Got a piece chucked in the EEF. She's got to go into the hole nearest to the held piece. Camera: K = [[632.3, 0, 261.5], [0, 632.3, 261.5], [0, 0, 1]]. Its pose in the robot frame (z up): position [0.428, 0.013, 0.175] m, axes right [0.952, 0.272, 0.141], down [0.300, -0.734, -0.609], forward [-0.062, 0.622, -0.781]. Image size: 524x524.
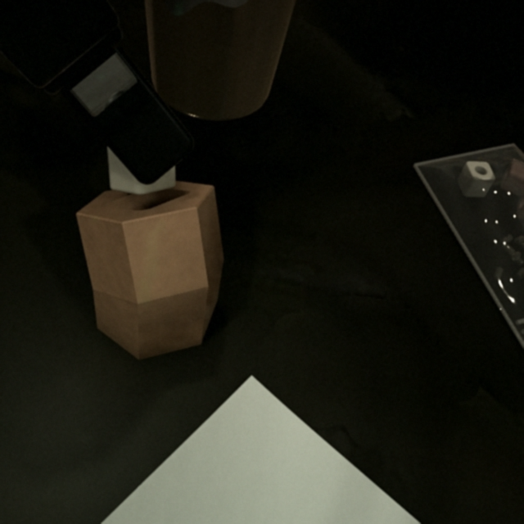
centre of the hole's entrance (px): [147, 198]
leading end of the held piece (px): [143, 188]
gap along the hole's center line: 3.2 mm
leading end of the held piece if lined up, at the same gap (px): [145, 189]
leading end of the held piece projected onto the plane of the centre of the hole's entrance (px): [145, 197]
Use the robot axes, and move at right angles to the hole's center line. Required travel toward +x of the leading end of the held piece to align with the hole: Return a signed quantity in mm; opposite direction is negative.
1.2
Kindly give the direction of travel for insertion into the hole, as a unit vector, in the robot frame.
[0.35, -0.41, -0.84]
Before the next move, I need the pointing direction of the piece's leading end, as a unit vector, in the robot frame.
[0.25, -0.48, -0.84]
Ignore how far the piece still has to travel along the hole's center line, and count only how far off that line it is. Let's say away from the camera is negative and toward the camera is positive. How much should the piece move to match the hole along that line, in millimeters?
+1.9 mm
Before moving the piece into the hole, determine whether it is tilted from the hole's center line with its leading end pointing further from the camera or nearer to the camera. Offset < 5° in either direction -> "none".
none
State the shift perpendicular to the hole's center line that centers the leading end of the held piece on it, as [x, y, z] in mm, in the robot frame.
[1.2, -1.2, 1.1]
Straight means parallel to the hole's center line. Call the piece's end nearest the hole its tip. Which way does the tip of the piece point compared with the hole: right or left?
Left
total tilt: 7°
